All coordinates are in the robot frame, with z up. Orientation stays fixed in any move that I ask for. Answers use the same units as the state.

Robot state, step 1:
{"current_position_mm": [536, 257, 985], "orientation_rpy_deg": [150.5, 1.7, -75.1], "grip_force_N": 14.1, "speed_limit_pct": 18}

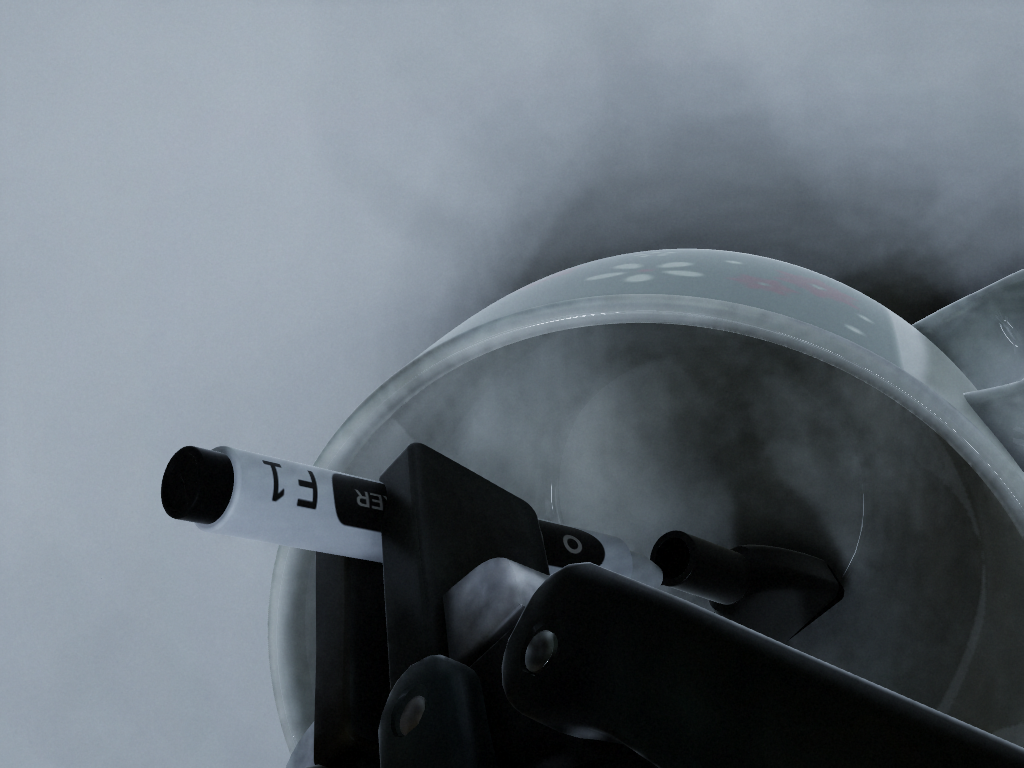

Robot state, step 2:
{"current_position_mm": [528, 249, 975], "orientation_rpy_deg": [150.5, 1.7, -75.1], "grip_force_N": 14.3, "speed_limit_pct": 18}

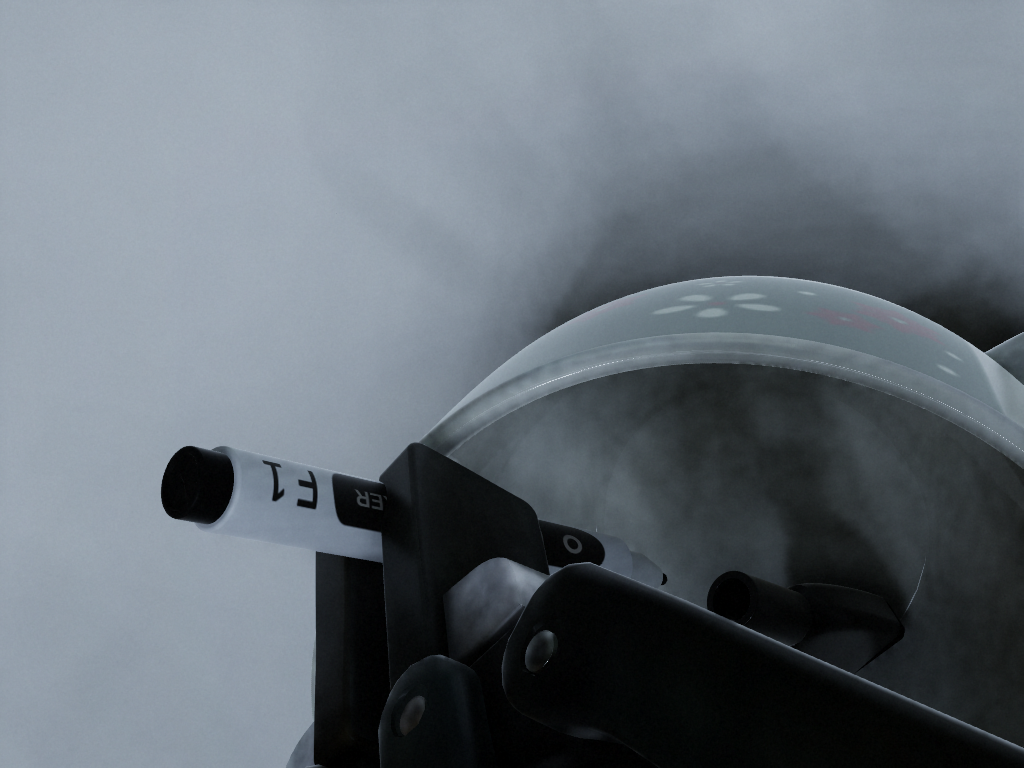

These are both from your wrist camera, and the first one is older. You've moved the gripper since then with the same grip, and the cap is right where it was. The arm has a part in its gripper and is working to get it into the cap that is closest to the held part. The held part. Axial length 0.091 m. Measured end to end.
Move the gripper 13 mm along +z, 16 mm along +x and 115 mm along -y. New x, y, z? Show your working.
Now at [528, 249, 975]
Move by [16, -115, 13]
x: 528 + 16 = 544
y: 249 - 115 = 134
z: 975 + 13 = 988
Final answer: [544, 134, 988]
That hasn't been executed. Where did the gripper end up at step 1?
[536, 257, 985]
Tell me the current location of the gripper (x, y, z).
[528, 249, 975]
